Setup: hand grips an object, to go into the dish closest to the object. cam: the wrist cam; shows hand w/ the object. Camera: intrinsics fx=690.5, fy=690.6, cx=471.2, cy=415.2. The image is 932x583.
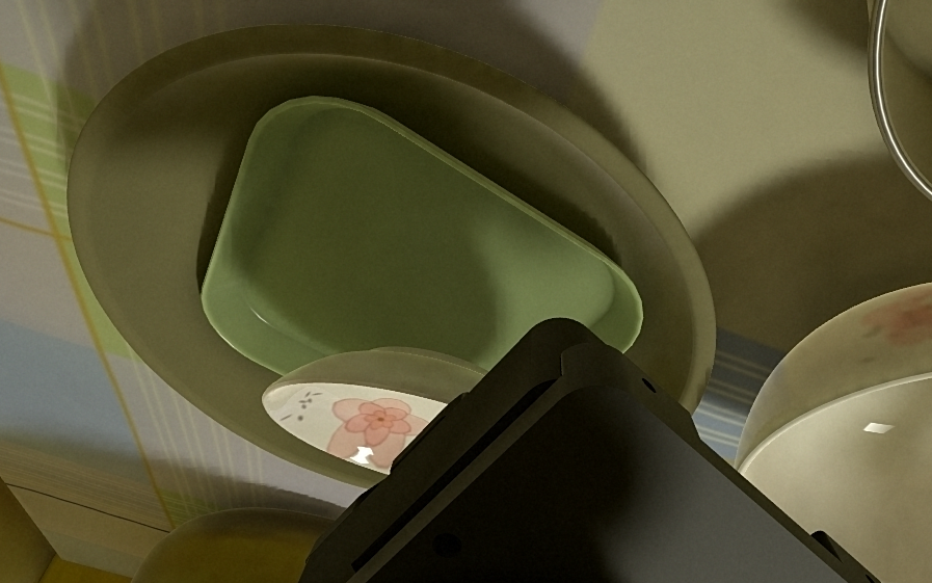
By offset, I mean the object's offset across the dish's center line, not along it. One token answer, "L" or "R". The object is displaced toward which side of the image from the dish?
R

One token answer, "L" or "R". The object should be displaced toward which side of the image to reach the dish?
L

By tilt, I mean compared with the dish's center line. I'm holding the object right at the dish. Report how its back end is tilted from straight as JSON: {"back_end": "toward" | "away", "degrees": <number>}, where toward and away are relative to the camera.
{"back_end": "away", "degrees": 15.8}

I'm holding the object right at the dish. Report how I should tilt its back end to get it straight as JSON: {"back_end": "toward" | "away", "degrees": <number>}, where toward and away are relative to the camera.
{"back_end": "toward", "degrees": 15.8}

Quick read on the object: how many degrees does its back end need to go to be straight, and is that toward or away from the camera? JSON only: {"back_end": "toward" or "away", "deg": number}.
{"back_end": "toward", "deg": 15.8}
